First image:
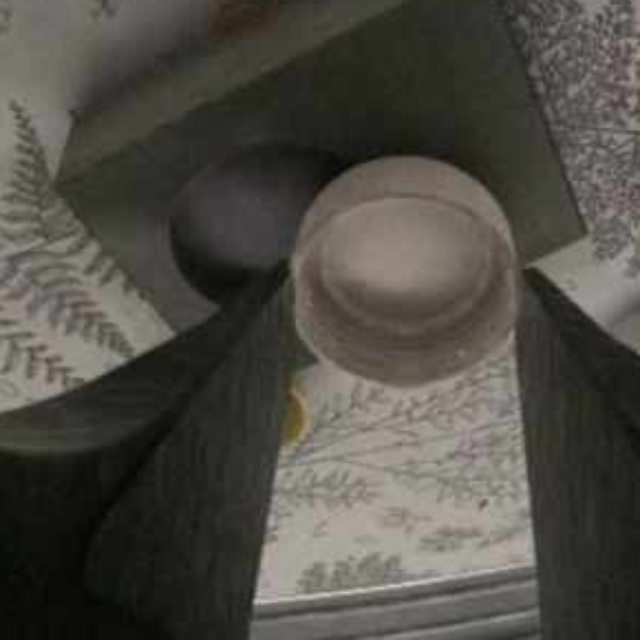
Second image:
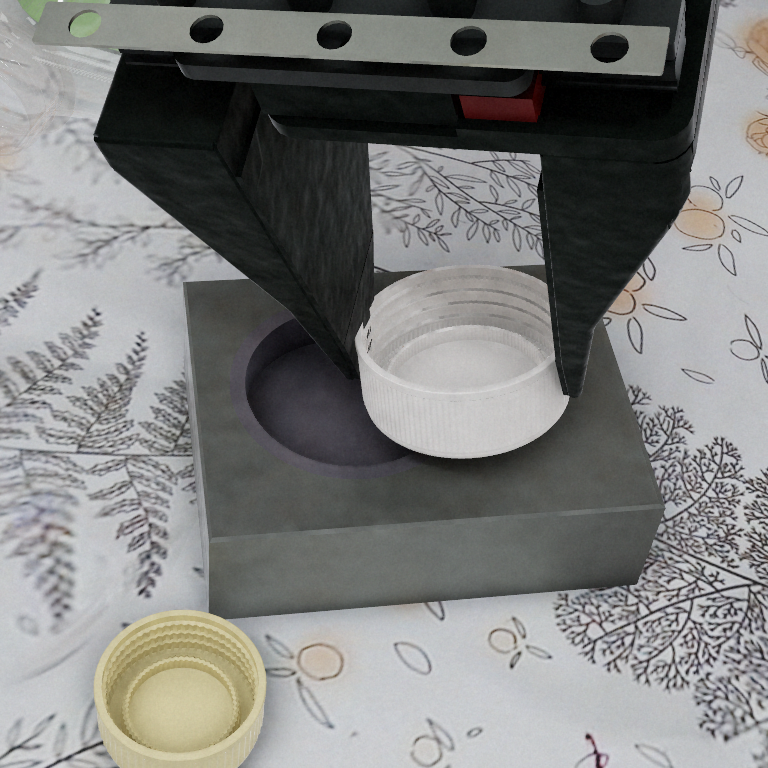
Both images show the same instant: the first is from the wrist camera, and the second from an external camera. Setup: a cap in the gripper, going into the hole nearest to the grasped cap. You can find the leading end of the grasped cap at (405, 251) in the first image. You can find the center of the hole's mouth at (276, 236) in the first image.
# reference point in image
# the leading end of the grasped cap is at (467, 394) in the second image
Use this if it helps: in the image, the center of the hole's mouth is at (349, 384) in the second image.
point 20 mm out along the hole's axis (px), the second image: (356, 315)
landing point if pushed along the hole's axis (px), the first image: (397, 228)
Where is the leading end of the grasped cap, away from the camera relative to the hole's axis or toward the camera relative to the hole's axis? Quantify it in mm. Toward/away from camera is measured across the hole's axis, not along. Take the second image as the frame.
4.4 mm toward
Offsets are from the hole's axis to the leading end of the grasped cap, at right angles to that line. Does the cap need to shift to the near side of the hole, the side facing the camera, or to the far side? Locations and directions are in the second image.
far
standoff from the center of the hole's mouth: 7.4 mm
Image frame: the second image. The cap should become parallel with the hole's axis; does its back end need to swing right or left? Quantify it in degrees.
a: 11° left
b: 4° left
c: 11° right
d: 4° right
c
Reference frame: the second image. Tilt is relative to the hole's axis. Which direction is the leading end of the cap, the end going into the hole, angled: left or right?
right
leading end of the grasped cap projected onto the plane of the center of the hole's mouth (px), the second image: (462, 419)
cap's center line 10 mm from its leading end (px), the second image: (464, 352)
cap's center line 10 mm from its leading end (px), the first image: (404, 278)
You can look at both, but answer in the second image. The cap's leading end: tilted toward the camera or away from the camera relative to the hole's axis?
toward
